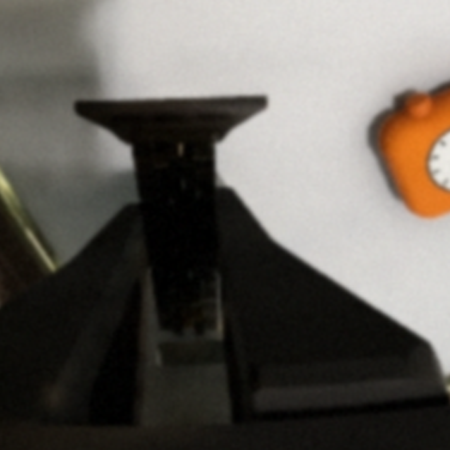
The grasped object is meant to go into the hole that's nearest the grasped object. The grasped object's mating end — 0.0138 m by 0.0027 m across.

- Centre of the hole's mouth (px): (201, 352)
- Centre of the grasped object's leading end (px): (189, 334)
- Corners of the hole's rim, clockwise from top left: (157, 342), (245, 338), (246, 362), (155, 366)
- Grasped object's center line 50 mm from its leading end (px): (171, 126)
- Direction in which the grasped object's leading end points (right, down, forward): [0.05, 0.92, 0.39]
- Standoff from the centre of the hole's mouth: 3 mm
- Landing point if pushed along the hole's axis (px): (191, 344)
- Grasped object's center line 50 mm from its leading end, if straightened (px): (163, 126)
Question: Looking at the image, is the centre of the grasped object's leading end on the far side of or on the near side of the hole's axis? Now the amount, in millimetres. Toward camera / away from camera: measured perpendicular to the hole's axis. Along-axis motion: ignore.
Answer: Far side, 3 mm
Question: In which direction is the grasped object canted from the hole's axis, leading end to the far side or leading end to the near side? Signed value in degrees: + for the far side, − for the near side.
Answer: 0
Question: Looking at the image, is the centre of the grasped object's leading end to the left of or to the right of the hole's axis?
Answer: Left
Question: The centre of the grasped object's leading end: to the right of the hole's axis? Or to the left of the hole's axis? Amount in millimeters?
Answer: Left, 2 mm
